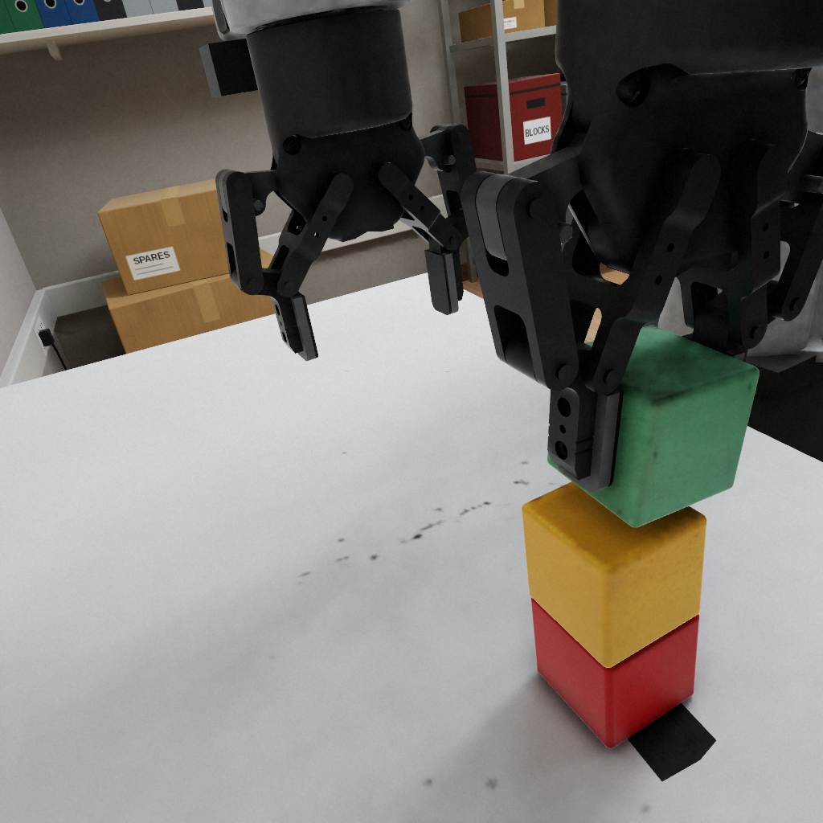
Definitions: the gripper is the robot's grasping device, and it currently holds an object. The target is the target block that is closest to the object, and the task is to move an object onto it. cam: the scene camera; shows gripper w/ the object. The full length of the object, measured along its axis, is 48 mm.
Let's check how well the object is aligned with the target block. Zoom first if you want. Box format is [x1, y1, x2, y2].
[433, 250, 823, 640]
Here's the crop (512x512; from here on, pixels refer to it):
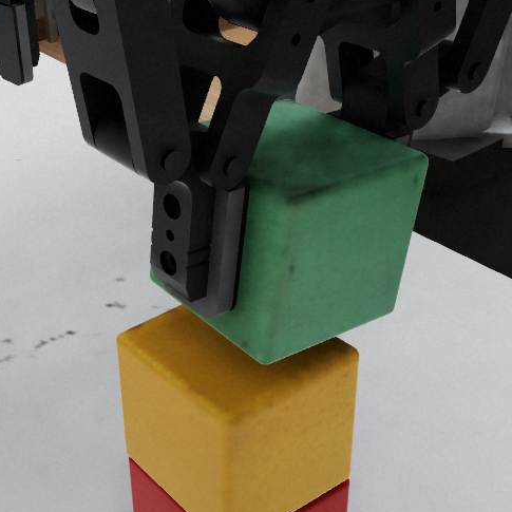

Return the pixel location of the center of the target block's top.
(232, 340)

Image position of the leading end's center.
(266, 297)

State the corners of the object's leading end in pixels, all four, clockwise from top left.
(146, 281), (268, 239), (395, 315), (263, 370)

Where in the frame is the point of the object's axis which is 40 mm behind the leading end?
(285, 168)

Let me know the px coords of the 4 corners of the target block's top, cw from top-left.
(113, 332), (236, 275), (362, 348), (226, 421)

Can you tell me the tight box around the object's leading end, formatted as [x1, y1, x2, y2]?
[146, 239, 395, 370]

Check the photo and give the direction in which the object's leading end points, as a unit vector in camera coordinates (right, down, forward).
[0.04, 0.88, 0.48]

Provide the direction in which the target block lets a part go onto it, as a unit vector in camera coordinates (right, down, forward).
[0.15, 0.87, 0.46]

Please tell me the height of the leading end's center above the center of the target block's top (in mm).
7.1 mm

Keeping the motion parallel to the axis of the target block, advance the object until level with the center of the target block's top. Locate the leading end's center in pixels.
(265, 317)

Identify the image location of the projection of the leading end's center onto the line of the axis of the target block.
(232, 319)

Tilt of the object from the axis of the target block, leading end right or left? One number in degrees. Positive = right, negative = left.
-6

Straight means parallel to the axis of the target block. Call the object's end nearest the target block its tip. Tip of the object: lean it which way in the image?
Right

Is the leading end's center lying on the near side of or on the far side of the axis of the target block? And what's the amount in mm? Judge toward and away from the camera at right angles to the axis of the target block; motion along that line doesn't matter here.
far side, 11.1 mm

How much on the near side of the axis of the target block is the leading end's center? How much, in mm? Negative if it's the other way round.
-11.1

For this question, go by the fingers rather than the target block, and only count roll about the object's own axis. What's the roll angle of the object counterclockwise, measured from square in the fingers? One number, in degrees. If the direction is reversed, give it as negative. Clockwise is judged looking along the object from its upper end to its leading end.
-1

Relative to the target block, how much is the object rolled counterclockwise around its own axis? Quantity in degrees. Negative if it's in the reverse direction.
-1

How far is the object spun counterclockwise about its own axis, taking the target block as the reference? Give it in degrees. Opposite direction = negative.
-1

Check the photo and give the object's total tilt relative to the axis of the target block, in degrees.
6°
